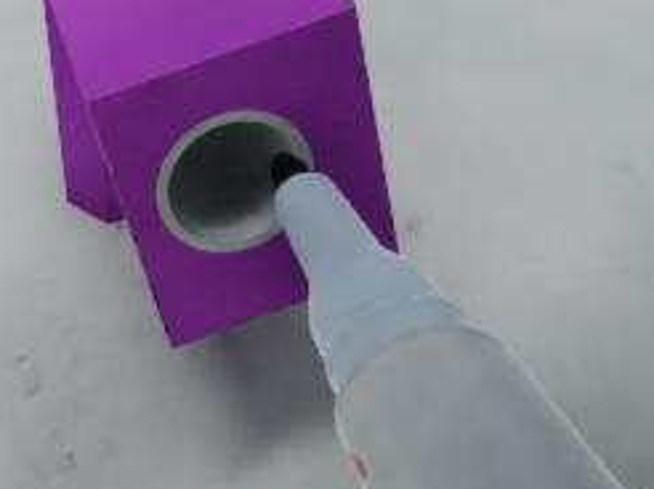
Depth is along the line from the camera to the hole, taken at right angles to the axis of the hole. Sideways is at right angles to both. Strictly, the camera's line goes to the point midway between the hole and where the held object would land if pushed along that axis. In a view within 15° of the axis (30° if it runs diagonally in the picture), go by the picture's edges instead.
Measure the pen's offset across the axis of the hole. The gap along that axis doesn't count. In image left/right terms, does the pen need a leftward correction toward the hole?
Yes
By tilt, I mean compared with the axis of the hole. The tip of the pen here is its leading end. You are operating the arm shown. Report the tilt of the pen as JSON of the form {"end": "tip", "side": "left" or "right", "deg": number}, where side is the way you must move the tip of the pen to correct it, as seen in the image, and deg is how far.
{"end": "tip", "side": "left", "deg": 5.0}
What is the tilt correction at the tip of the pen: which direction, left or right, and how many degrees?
Left, 5.0°
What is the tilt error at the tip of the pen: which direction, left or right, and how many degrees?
Right, 5.0°
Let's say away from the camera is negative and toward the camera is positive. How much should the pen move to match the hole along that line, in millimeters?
-0.9 mm
